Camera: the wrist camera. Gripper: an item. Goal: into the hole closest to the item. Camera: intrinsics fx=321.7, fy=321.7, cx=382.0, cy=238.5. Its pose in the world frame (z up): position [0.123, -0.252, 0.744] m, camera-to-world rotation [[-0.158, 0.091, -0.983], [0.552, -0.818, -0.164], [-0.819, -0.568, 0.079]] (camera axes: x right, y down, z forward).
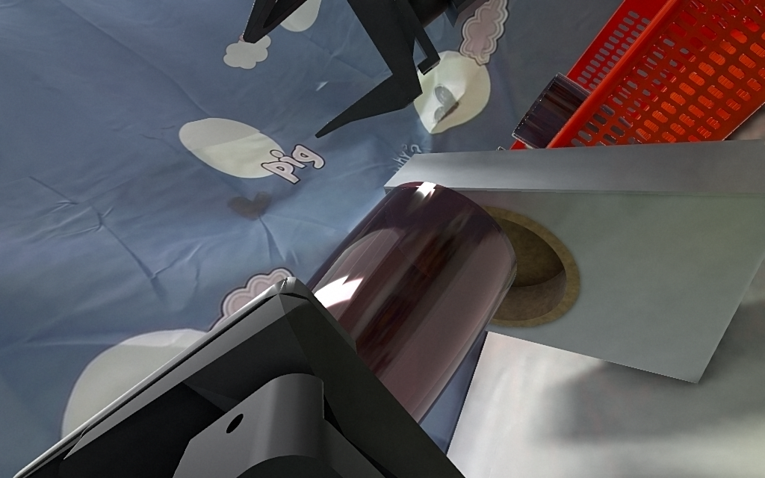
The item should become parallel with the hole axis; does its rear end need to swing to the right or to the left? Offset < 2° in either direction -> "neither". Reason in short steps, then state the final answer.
Leading end at (442, 244)
50 mm back along its center line: (385, 318)
If it were straight, that would be at (398, 318)
The difference has a component of 13.5 px to the left
At about 2.35 px/mm, that's 13.5 / 2.35 = 5.7 mm
Its rear end leans asin(5.7 / 50) = 7° that way, so its leading end points to the right
Final answer: right
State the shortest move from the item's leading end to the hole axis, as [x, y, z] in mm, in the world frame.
[-7.5, -8.7, -31.1]
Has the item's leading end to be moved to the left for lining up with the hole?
no
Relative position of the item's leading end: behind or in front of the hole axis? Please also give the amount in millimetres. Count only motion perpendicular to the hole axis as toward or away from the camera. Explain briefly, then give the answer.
Leading end at (442, 244), hole at (487, 272)
Gap along the axis ≈ 13.2 mm
Pushed straight in, it lands at (450, 229)
Its miss has a component of 24.0 px toward the viewer
Scale that way ≈ 1.31 px/mm
Offset = 24.0 / 1.31 = 18.3 mm
Final answer: in front, 18.3 mm
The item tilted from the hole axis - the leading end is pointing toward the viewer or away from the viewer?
toward
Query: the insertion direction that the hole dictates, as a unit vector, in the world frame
[-0.76, 0.65, 0.00]
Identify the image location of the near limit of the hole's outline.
(516, 223)
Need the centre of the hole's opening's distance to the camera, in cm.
19.0 cm
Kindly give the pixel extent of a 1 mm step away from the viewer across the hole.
1.2
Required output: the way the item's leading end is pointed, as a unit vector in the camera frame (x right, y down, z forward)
[0.59, -0.64, 0.49]
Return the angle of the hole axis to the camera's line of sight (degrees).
46°
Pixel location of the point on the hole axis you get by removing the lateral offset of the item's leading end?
(480, 289)
